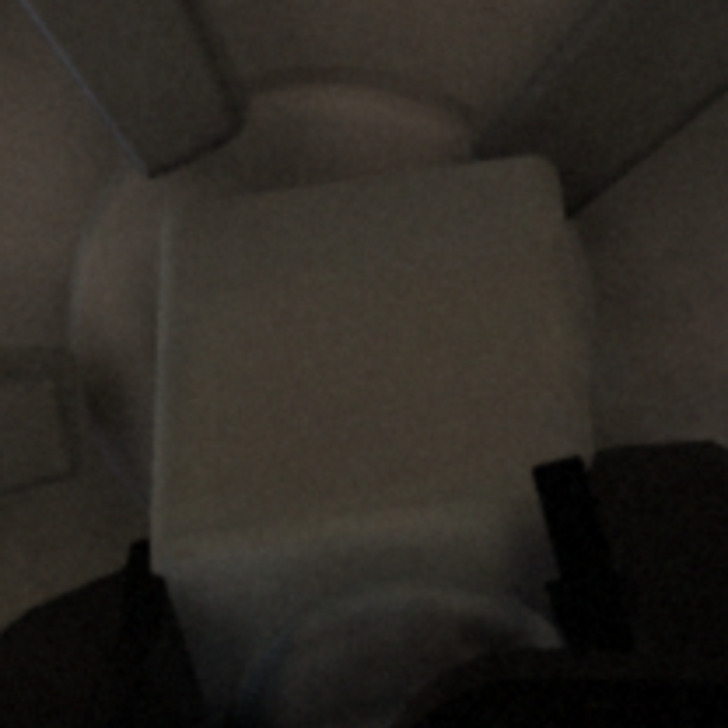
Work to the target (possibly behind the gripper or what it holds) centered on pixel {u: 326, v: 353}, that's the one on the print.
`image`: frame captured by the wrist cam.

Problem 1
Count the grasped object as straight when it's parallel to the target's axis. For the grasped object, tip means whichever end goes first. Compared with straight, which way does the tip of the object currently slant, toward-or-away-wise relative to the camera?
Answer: Toward the camera
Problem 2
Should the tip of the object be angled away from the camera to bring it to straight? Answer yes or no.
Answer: yes
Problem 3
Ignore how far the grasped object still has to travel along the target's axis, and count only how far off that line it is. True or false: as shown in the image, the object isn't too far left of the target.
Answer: True
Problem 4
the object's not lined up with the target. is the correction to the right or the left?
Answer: to the left
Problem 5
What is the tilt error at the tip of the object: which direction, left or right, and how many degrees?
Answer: Left, 2°
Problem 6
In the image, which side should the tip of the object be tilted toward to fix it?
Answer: Right
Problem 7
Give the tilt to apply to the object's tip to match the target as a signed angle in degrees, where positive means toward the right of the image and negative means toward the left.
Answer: +2°
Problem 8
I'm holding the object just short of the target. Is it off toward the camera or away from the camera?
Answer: It's off toward the camera.
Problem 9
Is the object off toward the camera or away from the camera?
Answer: toward the camera
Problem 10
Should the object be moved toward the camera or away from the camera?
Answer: away from the camera
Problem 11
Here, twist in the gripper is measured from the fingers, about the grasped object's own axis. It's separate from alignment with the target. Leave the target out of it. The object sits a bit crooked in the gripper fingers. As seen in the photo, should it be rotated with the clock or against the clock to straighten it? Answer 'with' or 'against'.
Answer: against
